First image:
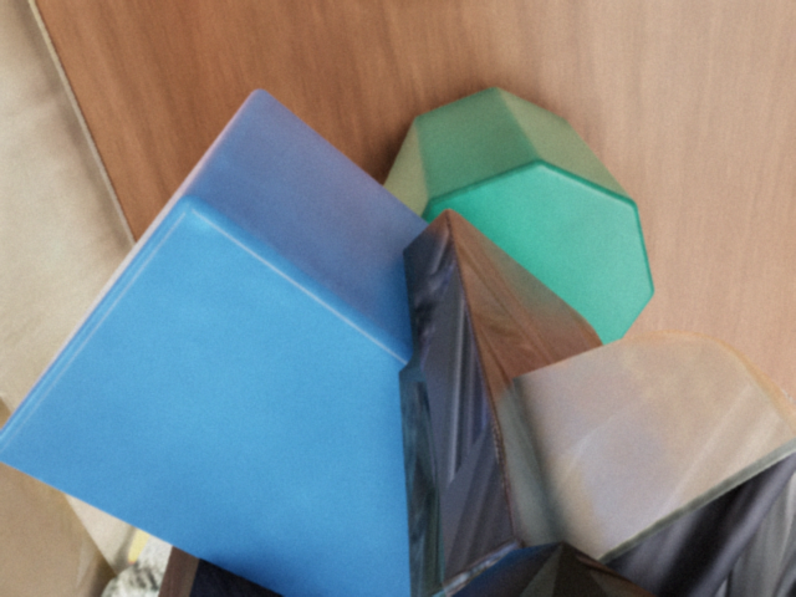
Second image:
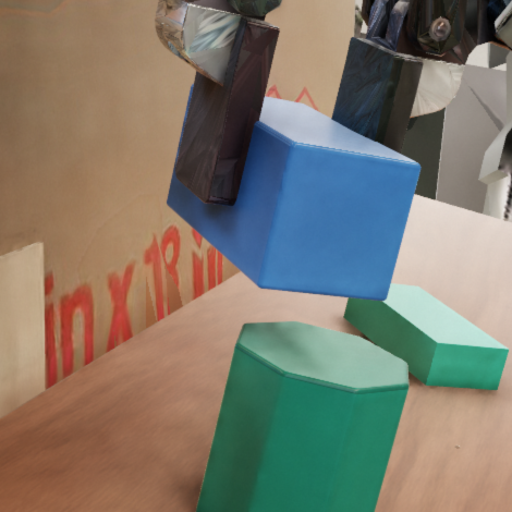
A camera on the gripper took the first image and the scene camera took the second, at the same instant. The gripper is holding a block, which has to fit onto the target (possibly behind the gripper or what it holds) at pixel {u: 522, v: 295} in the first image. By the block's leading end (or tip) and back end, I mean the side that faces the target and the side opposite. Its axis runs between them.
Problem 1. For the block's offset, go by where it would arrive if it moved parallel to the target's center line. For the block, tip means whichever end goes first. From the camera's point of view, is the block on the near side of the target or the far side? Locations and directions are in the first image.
The near side.
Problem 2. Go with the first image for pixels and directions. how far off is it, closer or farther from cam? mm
closer, 8.4 mm
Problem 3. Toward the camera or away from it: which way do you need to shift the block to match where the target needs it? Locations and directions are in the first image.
Away
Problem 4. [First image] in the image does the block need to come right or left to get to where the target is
right
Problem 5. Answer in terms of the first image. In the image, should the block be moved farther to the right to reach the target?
Yes
